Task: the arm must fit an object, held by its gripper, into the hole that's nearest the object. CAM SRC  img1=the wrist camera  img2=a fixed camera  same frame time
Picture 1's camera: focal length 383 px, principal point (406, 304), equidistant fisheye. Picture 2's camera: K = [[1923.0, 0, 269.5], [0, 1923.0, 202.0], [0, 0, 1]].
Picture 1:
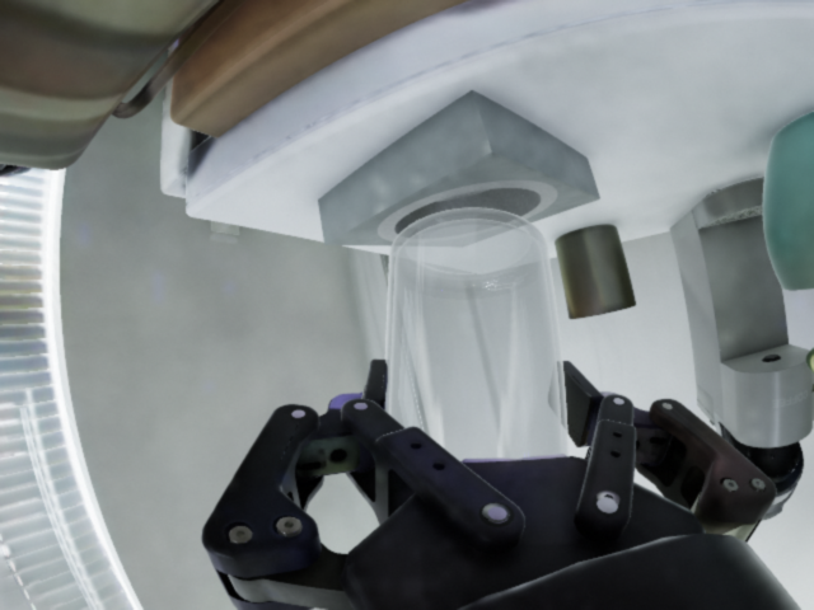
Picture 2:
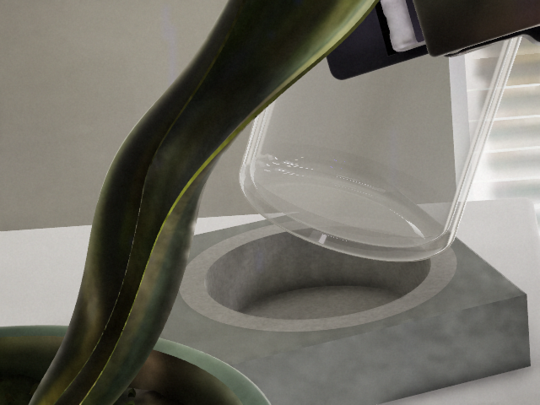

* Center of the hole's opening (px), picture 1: (468, 216)
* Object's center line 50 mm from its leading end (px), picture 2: (385, 79)
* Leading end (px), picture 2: (342, 219)
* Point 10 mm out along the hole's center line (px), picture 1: (472, 235)
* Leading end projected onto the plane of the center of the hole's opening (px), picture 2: (346, 267)
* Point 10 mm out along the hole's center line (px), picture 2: (314, 243)
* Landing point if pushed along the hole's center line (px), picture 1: (460, 213)
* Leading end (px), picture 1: (468, 247)
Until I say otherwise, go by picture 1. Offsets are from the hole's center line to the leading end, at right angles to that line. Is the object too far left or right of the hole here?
left
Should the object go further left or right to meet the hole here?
right
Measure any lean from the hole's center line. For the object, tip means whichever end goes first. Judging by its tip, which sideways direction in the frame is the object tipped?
Right
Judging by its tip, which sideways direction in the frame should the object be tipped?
Left
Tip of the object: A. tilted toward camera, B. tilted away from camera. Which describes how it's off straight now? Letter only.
B
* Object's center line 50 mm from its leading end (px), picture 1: (473, 350)
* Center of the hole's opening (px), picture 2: (317, 270)
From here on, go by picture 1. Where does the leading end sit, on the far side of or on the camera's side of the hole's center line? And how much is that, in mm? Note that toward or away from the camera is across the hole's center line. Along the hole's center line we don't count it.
Camera's side, 9.2 mm
